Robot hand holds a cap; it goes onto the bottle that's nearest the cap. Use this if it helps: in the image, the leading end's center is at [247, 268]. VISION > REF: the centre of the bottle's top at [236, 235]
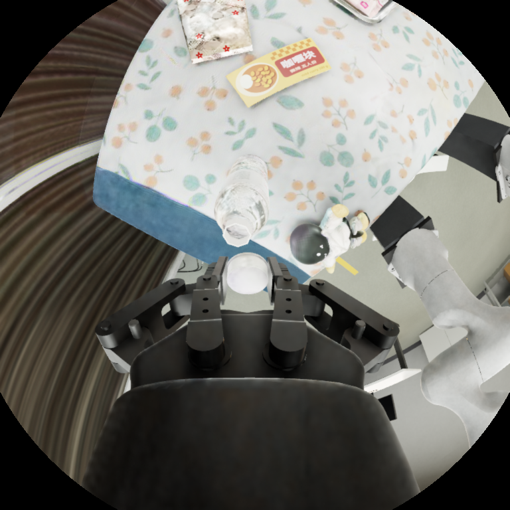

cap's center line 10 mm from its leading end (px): [247, 277]
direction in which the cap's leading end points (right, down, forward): [-0.03, -0.64, 0.77]
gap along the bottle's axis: 35.4 mm
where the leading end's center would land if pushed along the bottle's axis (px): [250, 241]
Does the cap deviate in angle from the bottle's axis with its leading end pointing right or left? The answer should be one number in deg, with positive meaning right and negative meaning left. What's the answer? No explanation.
-3
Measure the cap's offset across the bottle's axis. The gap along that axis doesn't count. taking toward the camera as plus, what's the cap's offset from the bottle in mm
-4.1 mm
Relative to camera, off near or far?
Far
